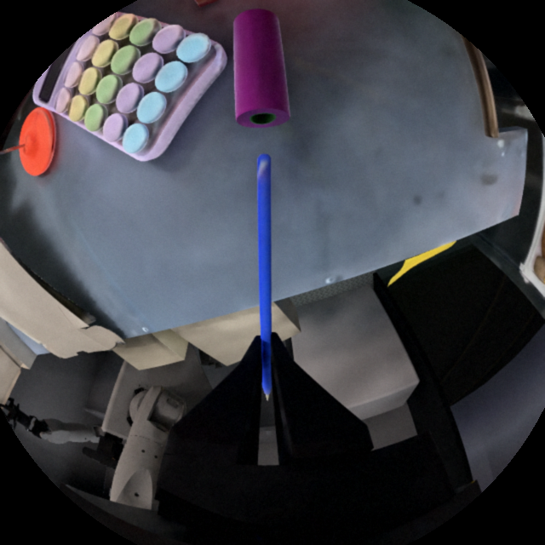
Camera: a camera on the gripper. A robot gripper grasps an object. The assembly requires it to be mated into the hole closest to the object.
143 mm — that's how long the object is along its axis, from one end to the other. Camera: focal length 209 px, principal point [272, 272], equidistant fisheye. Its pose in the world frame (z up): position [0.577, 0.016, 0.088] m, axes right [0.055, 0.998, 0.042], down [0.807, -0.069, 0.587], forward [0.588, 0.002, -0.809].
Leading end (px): [264, 154]
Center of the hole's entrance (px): [263, 119]
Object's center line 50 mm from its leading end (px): [265, 266]
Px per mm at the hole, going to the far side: 0.9
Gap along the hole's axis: 13 mm
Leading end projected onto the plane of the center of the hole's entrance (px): [262, 127]

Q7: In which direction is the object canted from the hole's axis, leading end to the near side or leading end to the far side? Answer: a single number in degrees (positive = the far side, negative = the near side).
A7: +1

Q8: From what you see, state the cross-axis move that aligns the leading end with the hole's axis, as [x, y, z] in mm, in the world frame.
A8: [-2.9, 0.4, 9.4]

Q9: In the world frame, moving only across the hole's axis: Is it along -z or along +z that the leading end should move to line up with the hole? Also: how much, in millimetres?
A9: +z, 9 mm

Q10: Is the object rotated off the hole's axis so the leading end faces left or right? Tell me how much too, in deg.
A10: Right, 4 degrees

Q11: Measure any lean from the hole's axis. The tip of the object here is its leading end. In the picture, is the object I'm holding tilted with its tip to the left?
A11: No

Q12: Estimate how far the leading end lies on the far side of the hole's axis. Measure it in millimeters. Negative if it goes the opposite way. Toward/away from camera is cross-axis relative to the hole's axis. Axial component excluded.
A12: +10

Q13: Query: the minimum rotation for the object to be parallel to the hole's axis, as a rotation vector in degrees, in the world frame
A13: [-1, 1, 3]
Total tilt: 4 degrees
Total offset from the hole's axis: 10 mm
